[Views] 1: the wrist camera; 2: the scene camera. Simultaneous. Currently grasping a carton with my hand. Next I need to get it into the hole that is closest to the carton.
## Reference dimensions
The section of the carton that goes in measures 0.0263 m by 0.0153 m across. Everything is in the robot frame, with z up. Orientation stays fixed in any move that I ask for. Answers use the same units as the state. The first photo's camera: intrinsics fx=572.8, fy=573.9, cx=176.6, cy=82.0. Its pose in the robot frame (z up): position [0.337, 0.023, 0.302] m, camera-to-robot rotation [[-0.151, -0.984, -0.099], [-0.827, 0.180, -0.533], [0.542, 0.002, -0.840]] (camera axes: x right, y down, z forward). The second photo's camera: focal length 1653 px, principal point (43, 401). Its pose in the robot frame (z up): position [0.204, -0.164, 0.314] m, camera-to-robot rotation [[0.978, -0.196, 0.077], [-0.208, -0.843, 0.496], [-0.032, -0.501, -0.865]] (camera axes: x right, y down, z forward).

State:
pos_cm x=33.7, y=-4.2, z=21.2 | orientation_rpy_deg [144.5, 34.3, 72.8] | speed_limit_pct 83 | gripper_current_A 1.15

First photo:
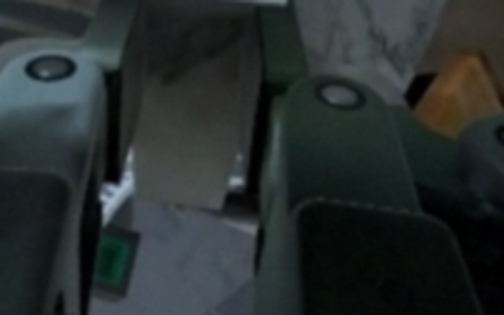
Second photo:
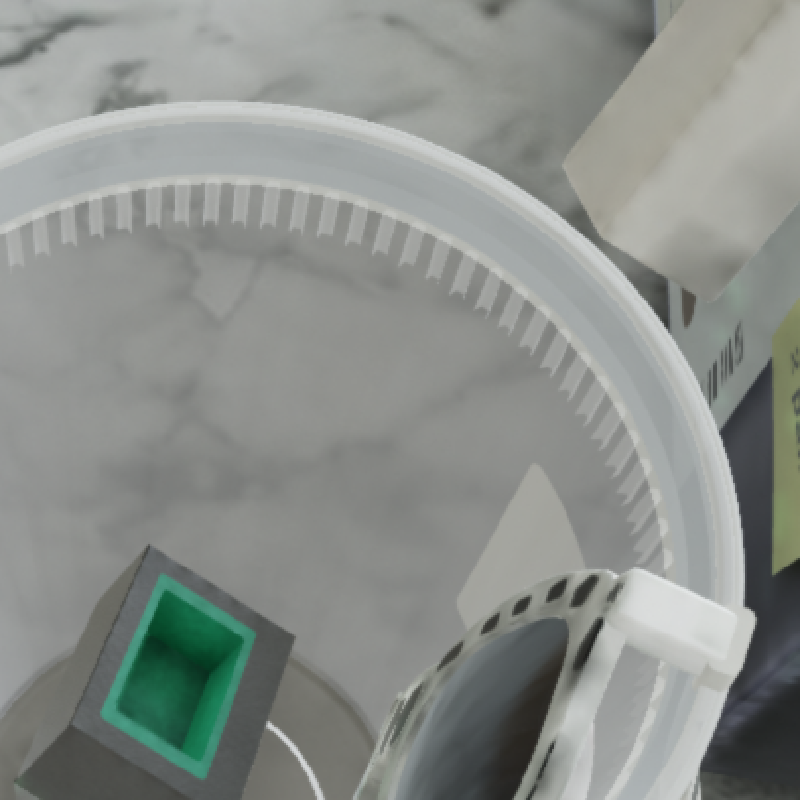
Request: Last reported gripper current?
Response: 1.15 A

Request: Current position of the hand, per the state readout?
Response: x=33.7, y=-4.2, z=21.2

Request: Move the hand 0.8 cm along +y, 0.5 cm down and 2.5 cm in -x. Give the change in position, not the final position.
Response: x=-2.5, y=0.8, z=-0.5
